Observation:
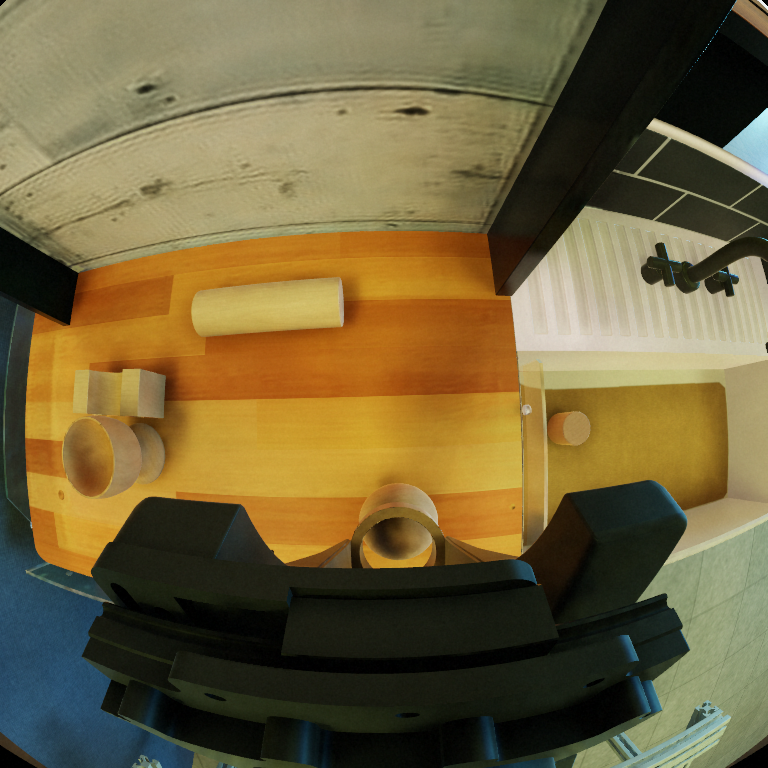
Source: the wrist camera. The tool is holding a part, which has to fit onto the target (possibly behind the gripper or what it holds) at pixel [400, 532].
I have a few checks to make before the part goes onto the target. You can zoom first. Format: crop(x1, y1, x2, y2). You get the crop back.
crop(360, 490, 490, 620)
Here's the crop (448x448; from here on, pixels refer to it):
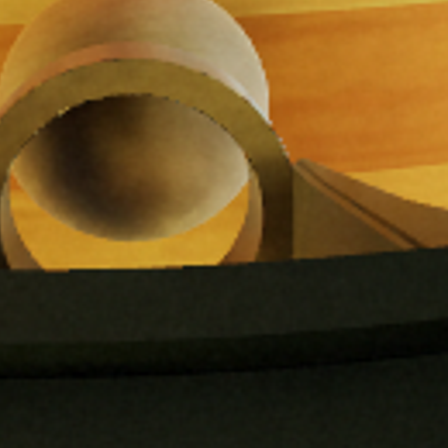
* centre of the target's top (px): x=139, y=145
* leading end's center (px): x=129, y=190
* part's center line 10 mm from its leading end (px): x=130, y=209
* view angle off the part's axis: 14°
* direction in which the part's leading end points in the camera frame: [0.02, 0.19, 0.98]
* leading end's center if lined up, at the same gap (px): x=141, y=152
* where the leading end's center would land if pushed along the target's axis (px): x=128, y=183
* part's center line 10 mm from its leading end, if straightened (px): x=133, y=214
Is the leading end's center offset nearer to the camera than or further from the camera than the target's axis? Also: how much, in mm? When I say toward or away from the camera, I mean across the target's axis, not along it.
further, 5 mm
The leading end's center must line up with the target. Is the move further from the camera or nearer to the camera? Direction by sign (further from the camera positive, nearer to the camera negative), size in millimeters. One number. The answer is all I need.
-5
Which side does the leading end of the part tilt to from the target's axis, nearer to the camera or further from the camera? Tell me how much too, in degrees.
further, 4°
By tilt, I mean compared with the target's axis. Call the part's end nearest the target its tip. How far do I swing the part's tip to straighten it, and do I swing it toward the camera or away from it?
4°, toward the camera
